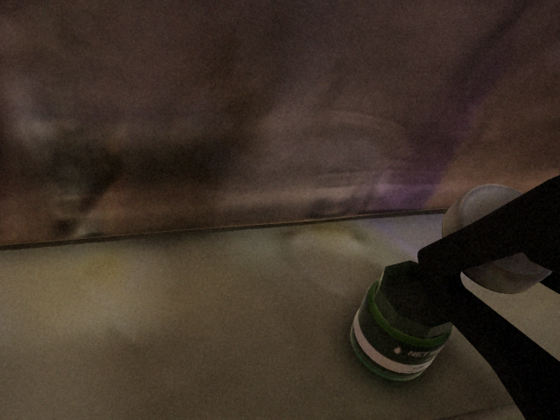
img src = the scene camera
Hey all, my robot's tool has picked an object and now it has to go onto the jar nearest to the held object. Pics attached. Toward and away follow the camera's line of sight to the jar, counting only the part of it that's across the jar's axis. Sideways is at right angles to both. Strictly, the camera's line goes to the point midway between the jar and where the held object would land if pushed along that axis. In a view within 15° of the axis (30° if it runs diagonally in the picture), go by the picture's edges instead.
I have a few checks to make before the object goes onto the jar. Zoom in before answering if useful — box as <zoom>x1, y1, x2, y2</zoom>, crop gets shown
<zoom>300, 140, 560, 400</zoom>
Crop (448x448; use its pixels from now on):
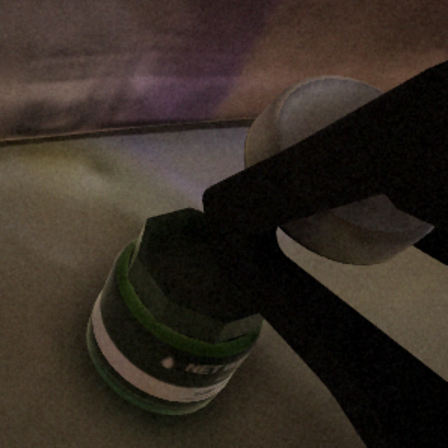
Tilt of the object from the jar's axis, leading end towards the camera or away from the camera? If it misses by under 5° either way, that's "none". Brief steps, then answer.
Leading end at (331, 179)
10 mm back along its center line: (362, 149)
If it were straight, that would be at (358, 137)
The difference has a component of 6.9 px towards the camera
At about 3.4 px/mm, that's 6.9 / 3.4 = 2.0 mm
Its tail end leans asin(2.0 / 10) = 12° that way, so its leading end points away from the camera
Answer: away
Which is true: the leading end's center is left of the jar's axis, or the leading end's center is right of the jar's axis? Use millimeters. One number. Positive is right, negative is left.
10.4
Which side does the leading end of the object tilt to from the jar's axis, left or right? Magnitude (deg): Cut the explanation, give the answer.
left, 8°
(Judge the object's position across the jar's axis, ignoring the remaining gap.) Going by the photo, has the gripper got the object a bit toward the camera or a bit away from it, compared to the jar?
A bit away from the camera, 11.6 mm.
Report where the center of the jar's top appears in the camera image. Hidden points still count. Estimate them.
(207, 262)
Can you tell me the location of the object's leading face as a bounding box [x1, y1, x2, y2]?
[242, 102, 419, 265]
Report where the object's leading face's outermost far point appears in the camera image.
(366, 123)
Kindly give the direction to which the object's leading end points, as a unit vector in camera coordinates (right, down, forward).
[-0.18, 0.54, 0.82]
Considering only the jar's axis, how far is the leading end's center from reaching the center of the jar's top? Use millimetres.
21.0 mm
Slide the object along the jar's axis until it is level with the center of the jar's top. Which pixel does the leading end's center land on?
(280, 256)
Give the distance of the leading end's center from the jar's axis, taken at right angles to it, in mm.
15.6 mm
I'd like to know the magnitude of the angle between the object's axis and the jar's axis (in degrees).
14°
